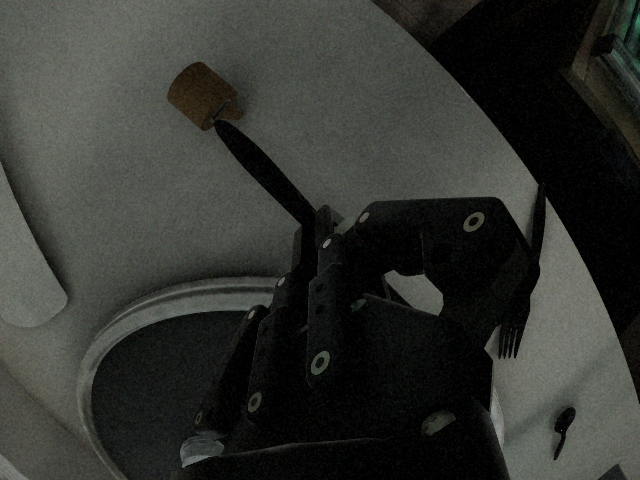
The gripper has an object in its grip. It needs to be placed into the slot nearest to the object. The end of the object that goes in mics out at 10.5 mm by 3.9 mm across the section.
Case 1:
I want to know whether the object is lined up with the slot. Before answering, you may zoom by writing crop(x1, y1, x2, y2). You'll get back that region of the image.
crop(160, 70, 280, 190)
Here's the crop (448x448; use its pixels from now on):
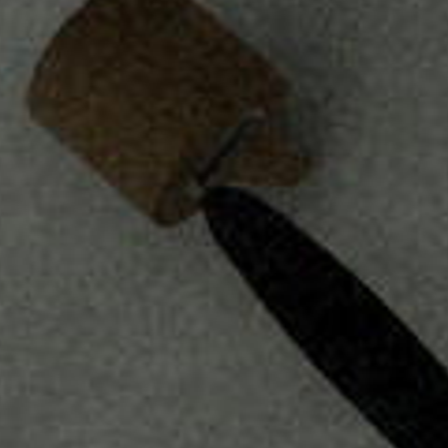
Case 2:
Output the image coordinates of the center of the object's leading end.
(207, 192)
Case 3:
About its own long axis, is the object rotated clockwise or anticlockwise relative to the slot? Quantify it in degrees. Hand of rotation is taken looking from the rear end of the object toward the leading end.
18° anticlockwise
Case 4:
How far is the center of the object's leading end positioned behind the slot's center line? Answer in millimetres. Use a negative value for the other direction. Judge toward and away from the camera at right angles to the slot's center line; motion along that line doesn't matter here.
-4.3
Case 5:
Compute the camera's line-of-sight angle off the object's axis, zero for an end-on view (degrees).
73
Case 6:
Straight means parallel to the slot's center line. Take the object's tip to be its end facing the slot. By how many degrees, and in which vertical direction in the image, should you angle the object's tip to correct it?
4° down
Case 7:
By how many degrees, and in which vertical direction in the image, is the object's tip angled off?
4° up
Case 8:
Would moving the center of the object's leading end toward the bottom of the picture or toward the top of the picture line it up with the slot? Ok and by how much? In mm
5.5 mm up
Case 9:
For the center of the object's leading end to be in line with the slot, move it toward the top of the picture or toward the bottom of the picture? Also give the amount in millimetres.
5.5 mm up
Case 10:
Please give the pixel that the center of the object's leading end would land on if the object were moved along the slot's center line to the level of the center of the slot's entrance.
(189, 176)
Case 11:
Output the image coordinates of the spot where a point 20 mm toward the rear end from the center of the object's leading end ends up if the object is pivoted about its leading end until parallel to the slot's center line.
(314, 284)
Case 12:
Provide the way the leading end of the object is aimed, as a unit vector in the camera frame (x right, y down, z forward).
[-0.69, -0.70, -0.19]
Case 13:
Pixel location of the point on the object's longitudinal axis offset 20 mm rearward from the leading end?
(307, 292)
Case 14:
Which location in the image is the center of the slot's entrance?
(223, 152)
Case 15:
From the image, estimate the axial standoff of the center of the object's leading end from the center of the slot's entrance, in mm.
3.5
